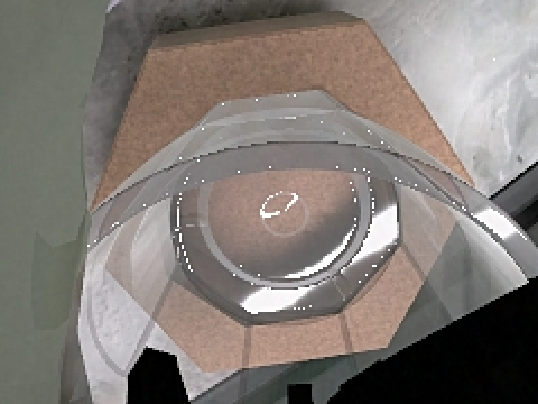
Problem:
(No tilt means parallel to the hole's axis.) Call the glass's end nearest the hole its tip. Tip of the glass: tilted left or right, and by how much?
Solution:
Right by 4°
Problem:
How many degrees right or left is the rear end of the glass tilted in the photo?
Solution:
4° left.
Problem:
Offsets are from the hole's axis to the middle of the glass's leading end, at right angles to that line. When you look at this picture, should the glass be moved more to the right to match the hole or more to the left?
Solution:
left
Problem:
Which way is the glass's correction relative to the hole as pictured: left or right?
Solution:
Left
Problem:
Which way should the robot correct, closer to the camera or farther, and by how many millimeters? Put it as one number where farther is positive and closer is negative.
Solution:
+3.5 mm
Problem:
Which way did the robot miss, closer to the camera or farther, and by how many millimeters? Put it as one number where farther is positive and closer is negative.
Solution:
-3.5 mm
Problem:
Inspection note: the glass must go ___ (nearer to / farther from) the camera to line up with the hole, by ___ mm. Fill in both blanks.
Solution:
Farther from, 3.5 mm
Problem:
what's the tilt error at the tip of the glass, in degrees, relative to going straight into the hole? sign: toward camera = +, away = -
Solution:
-2°
